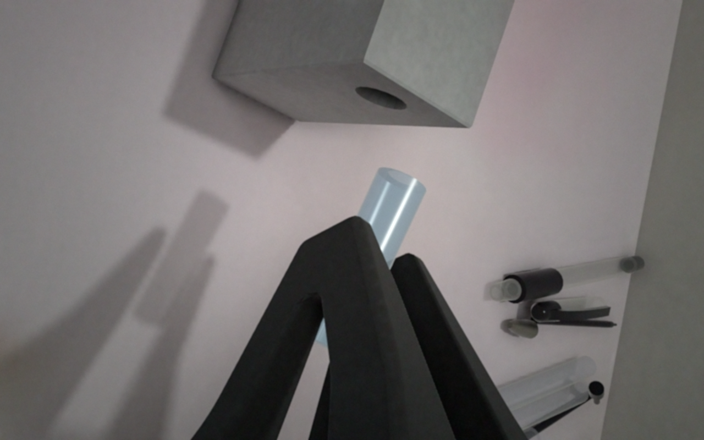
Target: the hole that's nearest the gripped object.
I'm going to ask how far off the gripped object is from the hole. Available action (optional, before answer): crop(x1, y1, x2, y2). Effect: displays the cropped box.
crop(280, 0, 530, 250)
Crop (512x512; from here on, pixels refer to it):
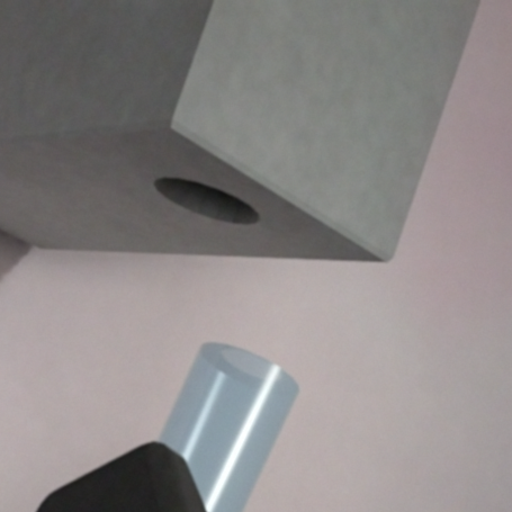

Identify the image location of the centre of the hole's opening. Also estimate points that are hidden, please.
(206, 201)

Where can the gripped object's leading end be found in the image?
(251, 364)

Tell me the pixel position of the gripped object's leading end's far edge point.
(243, 378)

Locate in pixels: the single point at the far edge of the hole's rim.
(204, 216)

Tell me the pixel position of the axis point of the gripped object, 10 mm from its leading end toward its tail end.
(206, 462)

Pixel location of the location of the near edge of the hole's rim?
(209, 185)

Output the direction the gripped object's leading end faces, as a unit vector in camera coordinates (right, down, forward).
[0.42, -0.89, 0.20]

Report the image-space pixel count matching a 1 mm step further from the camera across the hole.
2.9

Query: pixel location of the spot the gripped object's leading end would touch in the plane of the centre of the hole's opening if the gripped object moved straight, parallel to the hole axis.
(299, 225)

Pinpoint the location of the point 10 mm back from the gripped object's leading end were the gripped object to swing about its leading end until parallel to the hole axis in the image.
(215, 468)

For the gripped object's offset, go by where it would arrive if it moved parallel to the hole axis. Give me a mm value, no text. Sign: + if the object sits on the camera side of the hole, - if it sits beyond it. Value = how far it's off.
2.5

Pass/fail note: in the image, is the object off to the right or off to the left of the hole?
Off to the right

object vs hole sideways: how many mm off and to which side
8.9 mm, right

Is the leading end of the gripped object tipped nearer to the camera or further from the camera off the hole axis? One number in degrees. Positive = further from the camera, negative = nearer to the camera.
+8

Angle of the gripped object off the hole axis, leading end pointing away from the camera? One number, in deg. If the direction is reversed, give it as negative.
+8

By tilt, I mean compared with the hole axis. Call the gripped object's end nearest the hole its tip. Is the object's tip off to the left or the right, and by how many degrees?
The right, 6°

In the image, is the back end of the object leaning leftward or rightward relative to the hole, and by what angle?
Leftward, 6°
